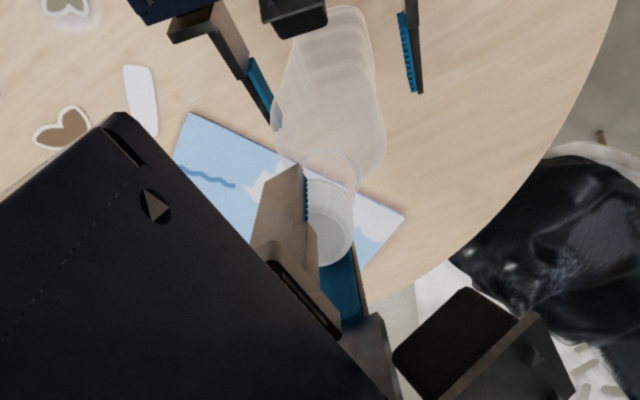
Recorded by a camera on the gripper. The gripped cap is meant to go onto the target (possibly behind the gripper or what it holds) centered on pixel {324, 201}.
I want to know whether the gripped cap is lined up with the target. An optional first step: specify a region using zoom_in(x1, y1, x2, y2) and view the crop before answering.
zoom_in(240, 130, 390, 280)
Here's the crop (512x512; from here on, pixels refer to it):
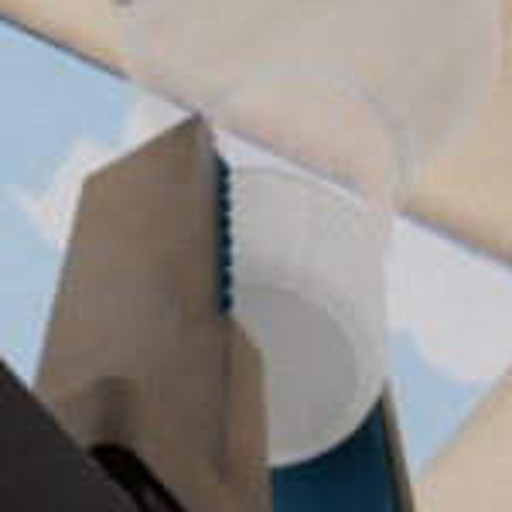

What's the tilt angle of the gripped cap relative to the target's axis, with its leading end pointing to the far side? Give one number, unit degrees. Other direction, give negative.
+5

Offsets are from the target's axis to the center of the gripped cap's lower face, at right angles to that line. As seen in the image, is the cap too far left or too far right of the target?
Too far left

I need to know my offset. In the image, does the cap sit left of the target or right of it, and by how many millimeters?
Left of it, 3.8 mm

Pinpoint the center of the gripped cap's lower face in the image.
(256, 265)

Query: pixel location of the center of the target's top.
(287, 244)

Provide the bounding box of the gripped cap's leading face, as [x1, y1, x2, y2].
[134, 160, 379, 361]

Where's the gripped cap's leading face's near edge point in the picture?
(264, 159)

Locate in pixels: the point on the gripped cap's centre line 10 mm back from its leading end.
(251, 312)

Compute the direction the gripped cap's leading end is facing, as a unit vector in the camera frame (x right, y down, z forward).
[0.05, -0.55, 0.83]

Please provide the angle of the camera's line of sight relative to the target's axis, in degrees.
39

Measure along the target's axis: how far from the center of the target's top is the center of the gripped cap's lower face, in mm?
4.3 mm

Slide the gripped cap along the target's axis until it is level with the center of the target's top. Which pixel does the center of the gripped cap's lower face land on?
(258, 244)

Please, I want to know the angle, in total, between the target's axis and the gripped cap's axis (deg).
5
